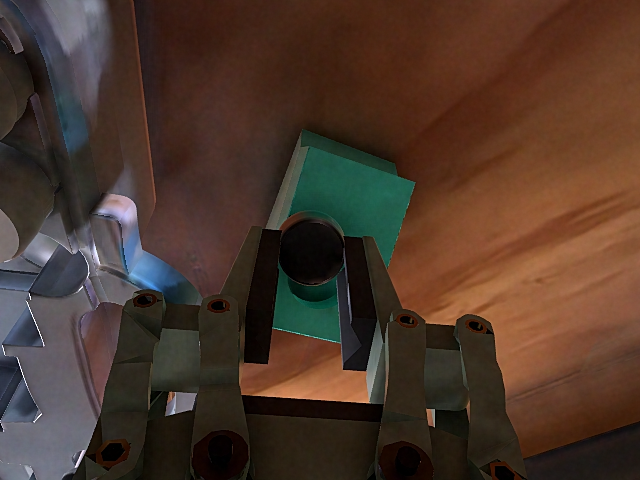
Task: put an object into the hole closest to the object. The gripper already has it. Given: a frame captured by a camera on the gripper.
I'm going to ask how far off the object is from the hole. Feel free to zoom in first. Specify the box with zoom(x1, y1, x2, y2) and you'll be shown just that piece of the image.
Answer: zoom(140, 130, 400, 390)
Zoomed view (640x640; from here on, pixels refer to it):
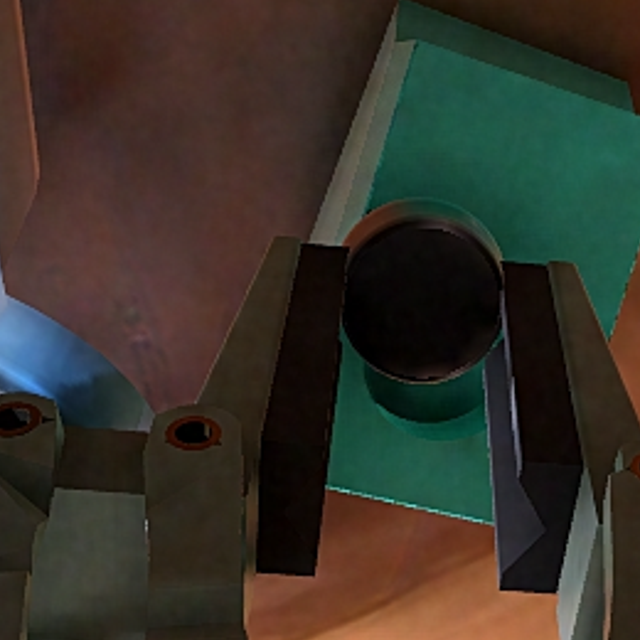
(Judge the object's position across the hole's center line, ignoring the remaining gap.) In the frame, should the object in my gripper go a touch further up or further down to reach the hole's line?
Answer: down
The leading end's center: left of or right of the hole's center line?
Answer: Left
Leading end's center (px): (419, 282)
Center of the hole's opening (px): (448, 358)
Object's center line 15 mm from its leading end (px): (422, 297)
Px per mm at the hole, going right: 5.2
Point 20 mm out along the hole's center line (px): (476, 385)
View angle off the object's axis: 9 deg
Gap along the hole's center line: 17 mm
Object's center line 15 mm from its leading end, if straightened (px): (440, 299)
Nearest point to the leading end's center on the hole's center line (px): (471, 381)
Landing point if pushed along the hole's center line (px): (399, 266)
